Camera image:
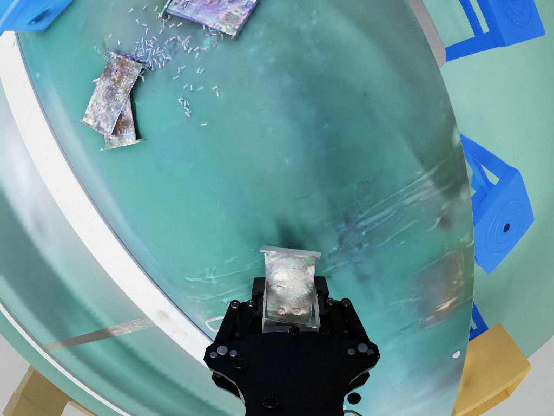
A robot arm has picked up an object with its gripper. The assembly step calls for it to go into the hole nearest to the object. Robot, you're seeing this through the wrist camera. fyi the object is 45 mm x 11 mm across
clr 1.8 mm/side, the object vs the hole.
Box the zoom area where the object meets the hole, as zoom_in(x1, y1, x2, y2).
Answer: zoom_in(210, 220, 360, 370)
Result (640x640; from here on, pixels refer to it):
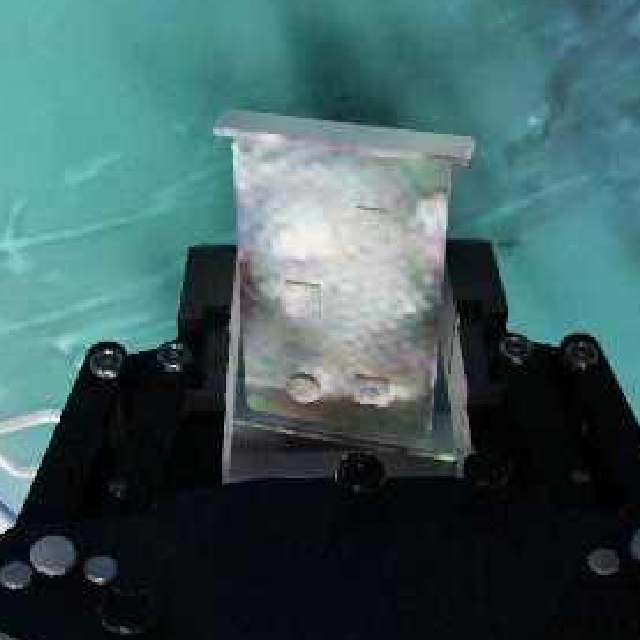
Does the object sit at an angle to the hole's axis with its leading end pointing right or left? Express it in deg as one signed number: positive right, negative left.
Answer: -1
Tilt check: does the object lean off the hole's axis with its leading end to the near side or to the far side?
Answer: near side
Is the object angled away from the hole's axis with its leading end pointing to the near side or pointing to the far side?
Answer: near side
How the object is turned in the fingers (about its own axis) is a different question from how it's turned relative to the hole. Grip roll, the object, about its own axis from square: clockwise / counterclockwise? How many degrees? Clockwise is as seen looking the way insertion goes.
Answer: clockwise, 15 degrees
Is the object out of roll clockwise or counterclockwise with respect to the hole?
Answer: clockwise
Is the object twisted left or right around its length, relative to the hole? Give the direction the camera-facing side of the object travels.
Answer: left
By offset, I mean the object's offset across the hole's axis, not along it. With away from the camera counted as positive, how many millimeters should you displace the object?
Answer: 2.2 mm
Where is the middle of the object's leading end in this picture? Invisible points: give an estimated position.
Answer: (339, 423)
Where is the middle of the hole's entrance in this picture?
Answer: (320, 446)
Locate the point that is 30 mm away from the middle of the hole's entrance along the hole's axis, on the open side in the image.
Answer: (316, 339)
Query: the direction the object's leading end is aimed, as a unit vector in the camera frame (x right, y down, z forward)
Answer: [0.02, 0.94, 0.34]
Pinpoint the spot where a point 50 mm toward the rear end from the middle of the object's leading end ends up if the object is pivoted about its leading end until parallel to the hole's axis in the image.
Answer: (335, 216)
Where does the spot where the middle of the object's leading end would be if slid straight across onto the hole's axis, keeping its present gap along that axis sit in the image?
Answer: (319, 415)
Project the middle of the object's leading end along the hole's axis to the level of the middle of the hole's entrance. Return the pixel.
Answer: (340, 454)
